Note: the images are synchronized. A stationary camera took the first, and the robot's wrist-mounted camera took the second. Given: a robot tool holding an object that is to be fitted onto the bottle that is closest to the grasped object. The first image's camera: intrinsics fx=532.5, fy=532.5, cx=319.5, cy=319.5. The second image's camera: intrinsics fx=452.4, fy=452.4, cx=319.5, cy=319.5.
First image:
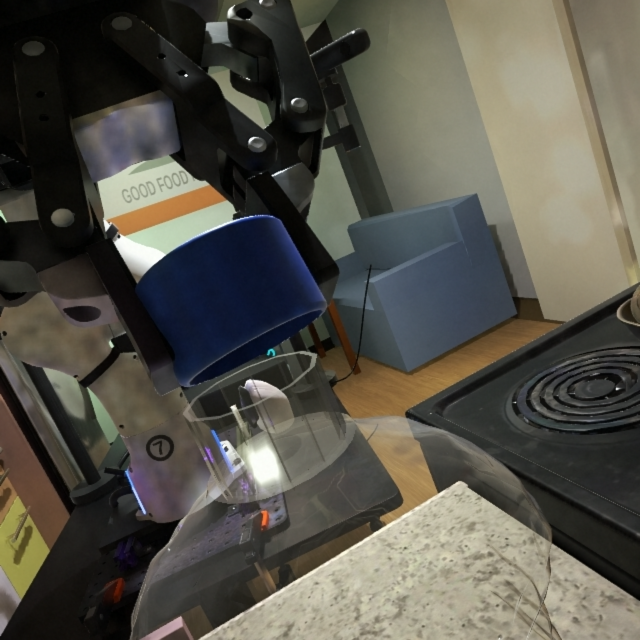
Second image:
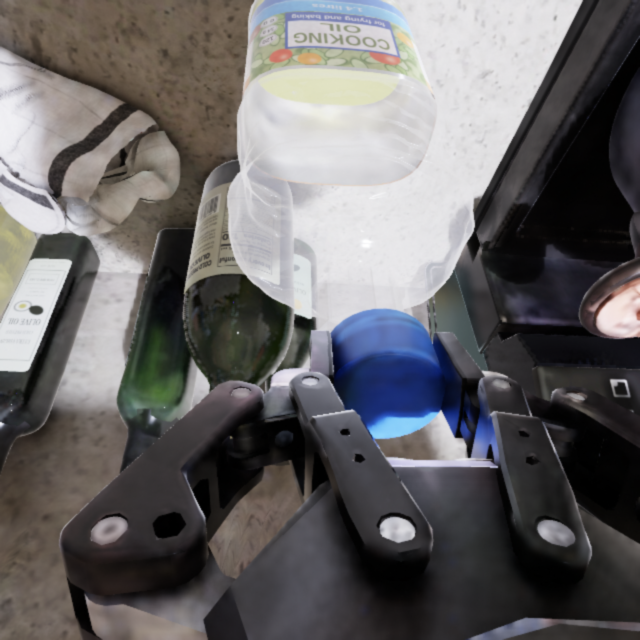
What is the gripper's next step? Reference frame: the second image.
Swing the object's tail end 2 degrees to the left and 19 degrees away from the viewer, pivoting on its leading end. Shift the object 5 mm to the left. Then slide it straight on.
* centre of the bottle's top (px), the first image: [250, 383]
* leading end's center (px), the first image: [257, 347]
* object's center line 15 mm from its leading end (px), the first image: [229, 297]
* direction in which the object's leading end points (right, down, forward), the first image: [0.49, 0.86, -0.10]
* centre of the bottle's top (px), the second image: [361, 337]
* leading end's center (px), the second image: [376, 351]
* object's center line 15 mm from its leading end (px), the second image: [381, 377]
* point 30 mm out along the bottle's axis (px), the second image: [368, 406]
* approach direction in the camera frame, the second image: [-0.03, -0.81, 0.58]
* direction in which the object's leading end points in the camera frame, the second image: [-0.02, -0.58, 0.82]
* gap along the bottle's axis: 7 mm
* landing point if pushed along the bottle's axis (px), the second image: [374, 335]
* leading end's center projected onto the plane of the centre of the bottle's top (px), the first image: [268, 373]
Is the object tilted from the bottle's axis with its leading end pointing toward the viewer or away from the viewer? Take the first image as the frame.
toward
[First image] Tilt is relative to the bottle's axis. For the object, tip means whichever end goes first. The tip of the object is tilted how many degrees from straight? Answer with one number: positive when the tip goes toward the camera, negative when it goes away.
+19°
